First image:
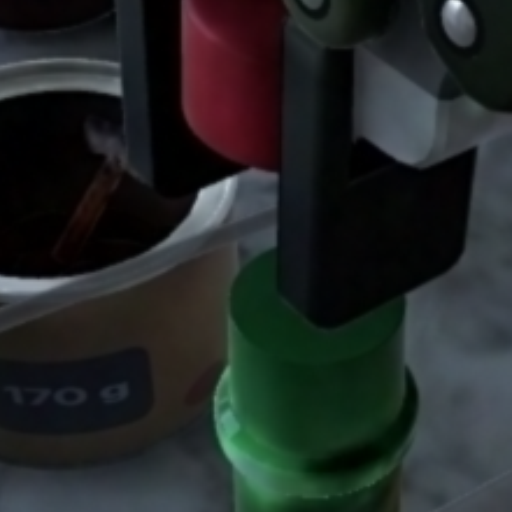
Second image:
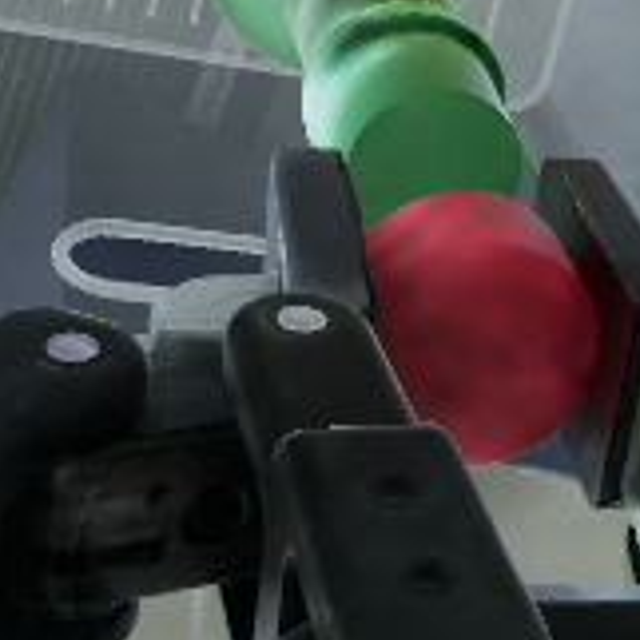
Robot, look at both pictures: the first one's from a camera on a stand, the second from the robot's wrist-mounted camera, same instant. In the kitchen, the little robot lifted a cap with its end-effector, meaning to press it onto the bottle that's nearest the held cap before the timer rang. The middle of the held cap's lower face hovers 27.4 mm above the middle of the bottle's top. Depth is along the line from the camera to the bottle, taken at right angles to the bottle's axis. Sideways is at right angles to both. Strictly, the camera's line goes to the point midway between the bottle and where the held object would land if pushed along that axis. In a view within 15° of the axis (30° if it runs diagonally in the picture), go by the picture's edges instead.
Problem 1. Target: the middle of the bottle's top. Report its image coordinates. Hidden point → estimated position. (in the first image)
(318, 298)

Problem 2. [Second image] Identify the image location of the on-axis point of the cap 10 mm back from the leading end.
(472, 346)

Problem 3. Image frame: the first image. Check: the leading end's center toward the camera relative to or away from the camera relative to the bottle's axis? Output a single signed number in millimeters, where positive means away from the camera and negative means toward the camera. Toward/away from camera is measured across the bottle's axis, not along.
2

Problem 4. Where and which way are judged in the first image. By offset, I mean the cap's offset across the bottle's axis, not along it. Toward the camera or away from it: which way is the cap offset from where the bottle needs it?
Away

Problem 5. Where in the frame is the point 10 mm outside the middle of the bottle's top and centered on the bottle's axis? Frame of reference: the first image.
(318, 238)

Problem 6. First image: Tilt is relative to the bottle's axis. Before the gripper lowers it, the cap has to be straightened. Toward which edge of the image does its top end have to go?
Left

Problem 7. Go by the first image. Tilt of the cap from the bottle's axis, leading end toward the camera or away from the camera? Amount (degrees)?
toward, 3°

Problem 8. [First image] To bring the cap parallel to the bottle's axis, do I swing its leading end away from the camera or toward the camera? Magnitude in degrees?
away, 3°

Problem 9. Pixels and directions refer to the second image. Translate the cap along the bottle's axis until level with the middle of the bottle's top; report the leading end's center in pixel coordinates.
(408, 176)

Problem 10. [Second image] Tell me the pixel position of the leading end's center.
(453, 299)

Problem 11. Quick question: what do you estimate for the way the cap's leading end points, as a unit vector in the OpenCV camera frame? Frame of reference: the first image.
[-0.19, 0.75, 0.63]

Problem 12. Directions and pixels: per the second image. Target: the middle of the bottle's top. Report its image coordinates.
(433, 173)

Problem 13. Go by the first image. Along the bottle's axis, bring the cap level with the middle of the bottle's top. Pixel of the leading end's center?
(299, 286)

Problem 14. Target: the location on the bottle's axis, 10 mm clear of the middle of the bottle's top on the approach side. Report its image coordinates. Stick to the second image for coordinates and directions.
(450, 214)

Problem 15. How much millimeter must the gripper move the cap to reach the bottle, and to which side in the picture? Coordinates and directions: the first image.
2 mm to the right

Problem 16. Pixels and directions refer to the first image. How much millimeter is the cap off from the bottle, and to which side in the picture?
2 mm to the left

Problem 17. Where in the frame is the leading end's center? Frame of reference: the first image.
(298, 109)

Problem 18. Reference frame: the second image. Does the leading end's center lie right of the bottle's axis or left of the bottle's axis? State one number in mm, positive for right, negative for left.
-3

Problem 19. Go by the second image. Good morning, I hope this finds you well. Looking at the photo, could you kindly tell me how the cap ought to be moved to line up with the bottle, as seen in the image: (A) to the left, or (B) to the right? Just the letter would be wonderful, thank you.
B
